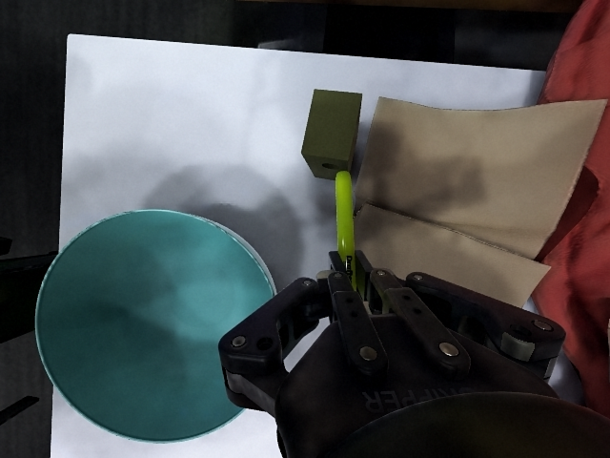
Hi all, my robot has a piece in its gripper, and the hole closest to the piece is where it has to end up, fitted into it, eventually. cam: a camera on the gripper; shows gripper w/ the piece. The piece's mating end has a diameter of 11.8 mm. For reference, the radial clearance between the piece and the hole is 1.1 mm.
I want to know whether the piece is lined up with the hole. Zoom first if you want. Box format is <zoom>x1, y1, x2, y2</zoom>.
<zoom>300, 130, 400, 230</zoom>
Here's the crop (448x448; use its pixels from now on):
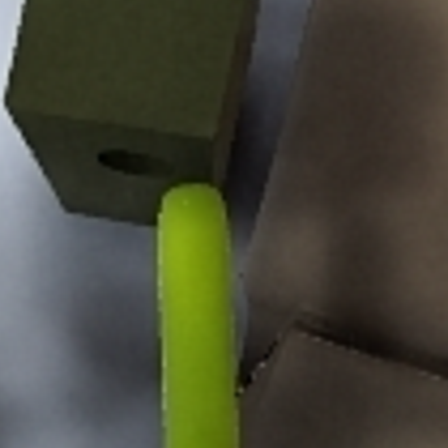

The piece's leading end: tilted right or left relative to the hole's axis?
Left

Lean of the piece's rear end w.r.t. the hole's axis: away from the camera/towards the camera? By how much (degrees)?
0 deg

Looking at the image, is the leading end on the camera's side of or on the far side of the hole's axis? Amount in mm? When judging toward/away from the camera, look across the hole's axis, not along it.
Hard to tell from this view: somewhere between 12.0 mm to the camera's side and 0.0 mm. I'd look again from closer, or from another side.

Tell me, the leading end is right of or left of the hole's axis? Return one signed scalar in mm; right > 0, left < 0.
9.9
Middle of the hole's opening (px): (136, 164)
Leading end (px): (191, 188)
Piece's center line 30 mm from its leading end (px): (199, 369)
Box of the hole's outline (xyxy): [96, 150, 176, 177]
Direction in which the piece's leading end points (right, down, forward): [-0.05, -1.00, 0.00]
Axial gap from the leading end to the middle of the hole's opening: 3.6 mm
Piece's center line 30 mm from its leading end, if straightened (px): (152, 366)
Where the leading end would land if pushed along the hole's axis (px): (195, 167)
